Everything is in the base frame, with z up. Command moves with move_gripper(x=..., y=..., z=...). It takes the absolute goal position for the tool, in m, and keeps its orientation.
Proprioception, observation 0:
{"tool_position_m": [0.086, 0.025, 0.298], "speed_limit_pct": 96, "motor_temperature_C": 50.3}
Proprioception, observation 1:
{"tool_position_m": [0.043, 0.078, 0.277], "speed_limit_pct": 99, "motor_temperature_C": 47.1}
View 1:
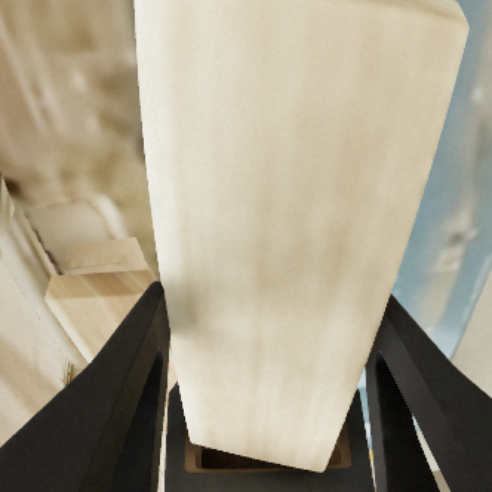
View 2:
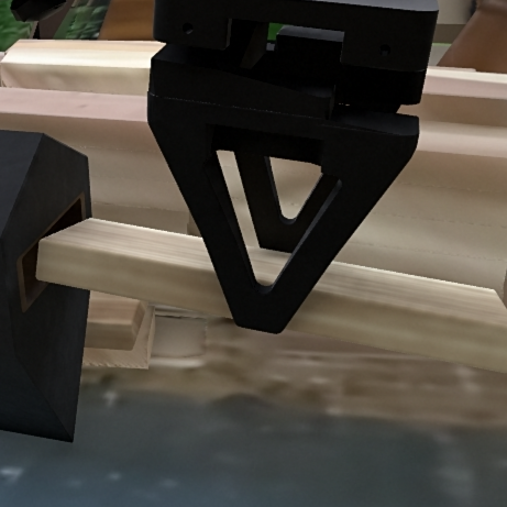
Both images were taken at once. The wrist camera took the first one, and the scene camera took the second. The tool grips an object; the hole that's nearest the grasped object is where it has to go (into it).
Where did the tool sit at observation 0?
[0.086, 0.025, 0.298]
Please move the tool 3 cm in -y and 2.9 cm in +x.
move_gripper(x=0.072, y=0.048, z=0.277)
